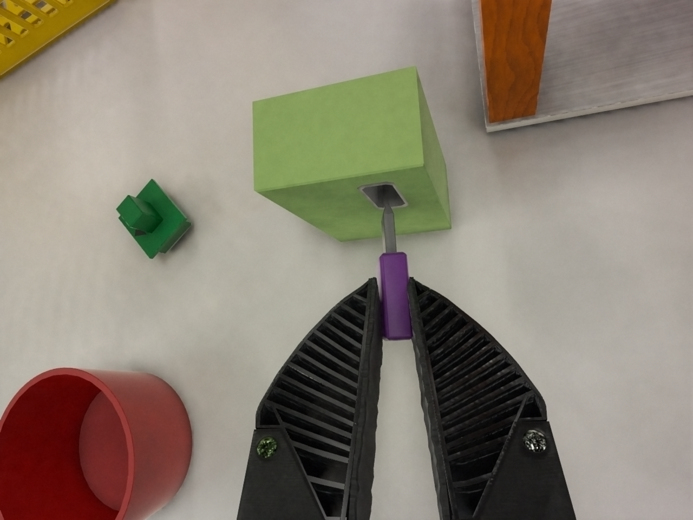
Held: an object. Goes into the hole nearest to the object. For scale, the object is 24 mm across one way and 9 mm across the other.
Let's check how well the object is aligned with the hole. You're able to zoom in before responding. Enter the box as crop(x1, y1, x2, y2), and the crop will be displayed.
crop(240, 120, 510, 390)
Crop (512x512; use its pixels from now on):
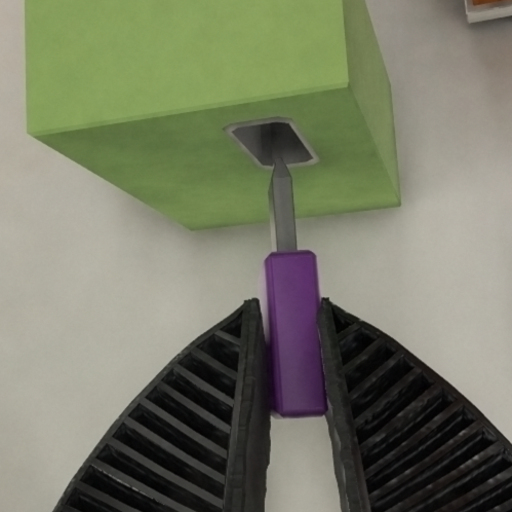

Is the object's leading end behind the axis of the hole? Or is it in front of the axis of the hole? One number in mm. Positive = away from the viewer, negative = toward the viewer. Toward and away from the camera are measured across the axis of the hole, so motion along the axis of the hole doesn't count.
5.6

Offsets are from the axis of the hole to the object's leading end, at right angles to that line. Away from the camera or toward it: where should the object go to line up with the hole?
Toward it

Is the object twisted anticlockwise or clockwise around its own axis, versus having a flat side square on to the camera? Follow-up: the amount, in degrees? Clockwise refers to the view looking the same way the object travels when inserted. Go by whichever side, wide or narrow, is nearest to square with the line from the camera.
5° clockwise

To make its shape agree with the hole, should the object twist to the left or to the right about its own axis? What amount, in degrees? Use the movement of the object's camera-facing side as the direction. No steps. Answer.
17° left

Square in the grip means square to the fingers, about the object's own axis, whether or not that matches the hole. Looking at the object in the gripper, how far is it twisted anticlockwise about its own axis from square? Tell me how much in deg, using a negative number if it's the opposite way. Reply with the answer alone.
-7

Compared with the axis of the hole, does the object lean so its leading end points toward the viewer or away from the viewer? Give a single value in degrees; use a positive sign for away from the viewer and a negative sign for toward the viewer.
0
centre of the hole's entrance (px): [274, 145]
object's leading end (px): [277, 163]
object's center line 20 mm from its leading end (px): [286, 273]
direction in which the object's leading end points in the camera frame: [-0.06, -0.98, 0.17]
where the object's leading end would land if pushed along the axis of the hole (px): [277, 154]
